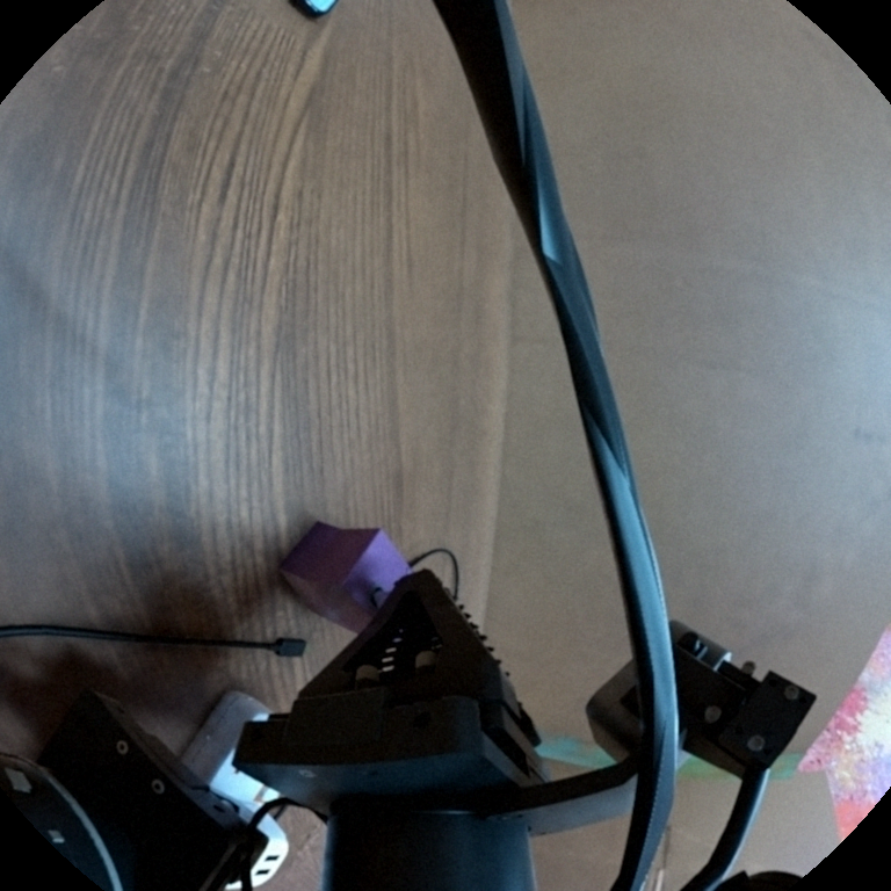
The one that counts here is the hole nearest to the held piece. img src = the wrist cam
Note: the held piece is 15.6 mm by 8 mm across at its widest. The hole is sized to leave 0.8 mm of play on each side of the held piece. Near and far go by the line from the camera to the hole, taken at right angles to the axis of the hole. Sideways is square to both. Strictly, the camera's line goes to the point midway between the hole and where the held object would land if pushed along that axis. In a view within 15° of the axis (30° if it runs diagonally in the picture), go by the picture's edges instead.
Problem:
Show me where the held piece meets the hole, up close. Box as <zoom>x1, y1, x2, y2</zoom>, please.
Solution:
<zoom>320, 550, 440, 670</zoom>
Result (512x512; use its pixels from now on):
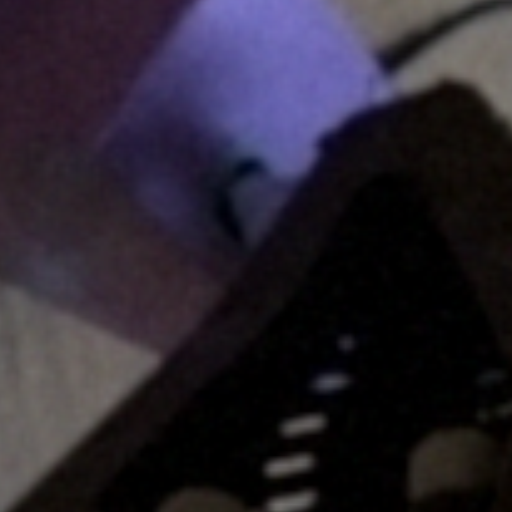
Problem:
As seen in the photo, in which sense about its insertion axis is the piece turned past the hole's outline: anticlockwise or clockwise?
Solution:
clockwise
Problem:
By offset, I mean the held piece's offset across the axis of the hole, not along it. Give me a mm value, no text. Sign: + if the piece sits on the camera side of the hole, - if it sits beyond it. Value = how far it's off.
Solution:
3.2
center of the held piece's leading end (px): x=257, y=224
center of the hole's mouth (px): x=268, y=224
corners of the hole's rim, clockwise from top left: x=249, y=147, x=325, y=234, x=288, y=297, x=208, y=212
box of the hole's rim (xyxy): [208, 147, 325, 297]
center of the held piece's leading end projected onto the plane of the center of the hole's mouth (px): x=249, y=223
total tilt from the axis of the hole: 0°
